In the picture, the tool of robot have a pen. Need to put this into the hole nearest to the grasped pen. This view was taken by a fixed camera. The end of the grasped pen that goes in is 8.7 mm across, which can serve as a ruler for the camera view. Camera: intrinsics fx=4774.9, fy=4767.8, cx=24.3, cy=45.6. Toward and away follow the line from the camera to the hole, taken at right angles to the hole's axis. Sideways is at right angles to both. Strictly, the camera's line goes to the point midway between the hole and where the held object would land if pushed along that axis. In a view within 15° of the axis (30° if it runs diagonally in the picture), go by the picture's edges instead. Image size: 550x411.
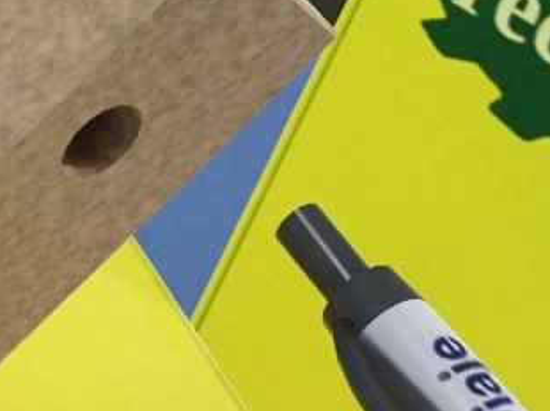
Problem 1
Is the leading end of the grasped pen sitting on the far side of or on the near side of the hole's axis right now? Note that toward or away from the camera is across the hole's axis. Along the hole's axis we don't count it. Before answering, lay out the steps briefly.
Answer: Leading end at (297, 222), hole at (101, 141)
Gap along the axis ≈ 17.5 mm
Pushed straight in, it lands at (191, 104)
Its miss has a component of 31.0 px to the far side
Scale that way ≈ 5.16 px/mm
Offset = 31.0 / 5.16 = 6.0 mm
=> far side
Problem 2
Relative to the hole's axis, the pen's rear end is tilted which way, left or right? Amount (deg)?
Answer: 2° left
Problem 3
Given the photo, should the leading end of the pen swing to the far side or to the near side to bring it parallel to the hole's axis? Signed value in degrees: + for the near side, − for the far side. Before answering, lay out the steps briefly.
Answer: Leading end at (297, 222)
20 mm back along its center line: (419, 371)
If it were straight, that would be at (423, 363)
The difference has a component of 3.8 px to the far side
At about 4.66 px/mm, that's 3.8 / 4.66 = 0.8 mm
Its rear end leans asin(0.8 / 20) = 2° that way, so its leading end points to the near side
=> -2
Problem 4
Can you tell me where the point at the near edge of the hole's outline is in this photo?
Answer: (85, 123)
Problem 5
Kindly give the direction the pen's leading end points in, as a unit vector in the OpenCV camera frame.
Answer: [-0.55, -0.68, 0.49]
